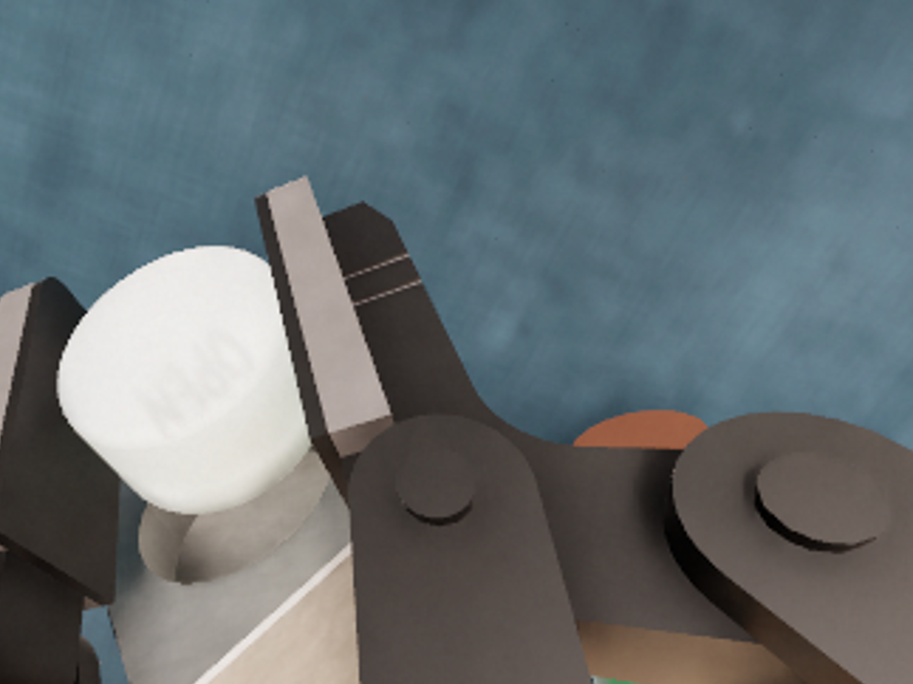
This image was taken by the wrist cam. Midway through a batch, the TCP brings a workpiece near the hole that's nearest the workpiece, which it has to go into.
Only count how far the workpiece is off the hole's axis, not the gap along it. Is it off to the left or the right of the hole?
right
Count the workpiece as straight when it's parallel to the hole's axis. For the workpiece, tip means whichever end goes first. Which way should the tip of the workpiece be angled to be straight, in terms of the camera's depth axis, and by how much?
Toward the camera, 20°
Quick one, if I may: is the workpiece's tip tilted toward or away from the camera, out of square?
Away
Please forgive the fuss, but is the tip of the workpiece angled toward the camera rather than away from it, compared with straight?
No
